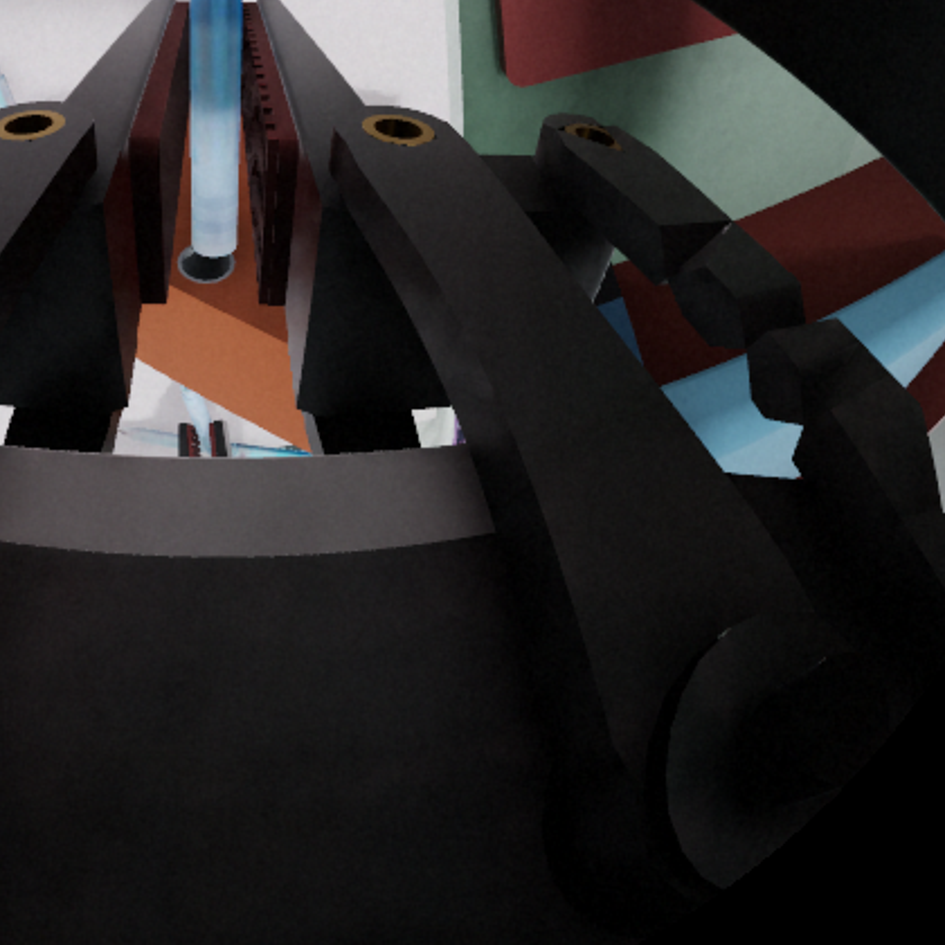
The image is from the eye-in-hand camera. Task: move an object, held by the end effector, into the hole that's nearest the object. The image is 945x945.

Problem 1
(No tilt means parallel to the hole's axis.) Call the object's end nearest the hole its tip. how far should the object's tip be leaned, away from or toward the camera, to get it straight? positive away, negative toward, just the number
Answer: +12°

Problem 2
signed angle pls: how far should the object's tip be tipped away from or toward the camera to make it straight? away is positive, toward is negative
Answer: +12°

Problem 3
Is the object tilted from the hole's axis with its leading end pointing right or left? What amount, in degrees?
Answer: 0°

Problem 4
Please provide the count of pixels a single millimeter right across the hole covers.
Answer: 4.2

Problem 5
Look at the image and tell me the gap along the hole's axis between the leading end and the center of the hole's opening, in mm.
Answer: 2.2

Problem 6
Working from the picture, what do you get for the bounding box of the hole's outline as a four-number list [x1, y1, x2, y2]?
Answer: [181, 245, 230, 280]

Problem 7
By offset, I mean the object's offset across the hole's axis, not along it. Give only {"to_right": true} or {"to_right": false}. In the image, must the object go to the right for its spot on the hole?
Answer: {"to_right": false}

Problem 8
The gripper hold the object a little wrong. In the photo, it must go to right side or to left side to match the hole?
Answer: Left side

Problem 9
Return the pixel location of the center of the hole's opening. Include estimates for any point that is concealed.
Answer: [206, 262]

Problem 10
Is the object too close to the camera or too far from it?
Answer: Too far

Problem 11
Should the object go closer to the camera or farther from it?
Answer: Closer

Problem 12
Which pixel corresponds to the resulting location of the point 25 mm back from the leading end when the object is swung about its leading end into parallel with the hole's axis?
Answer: [215, 159]

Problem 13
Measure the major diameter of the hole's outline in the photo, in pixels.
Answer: 50

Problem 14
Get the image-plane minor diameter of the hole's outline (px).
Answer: 35

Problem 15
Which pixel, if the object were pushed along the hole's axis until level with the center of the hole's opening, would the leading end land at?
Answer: [214, 251]

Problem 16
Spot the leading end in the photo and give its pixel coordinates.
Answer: [214, 245]

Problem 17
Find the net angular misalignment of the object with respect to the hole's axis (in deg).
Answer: 12
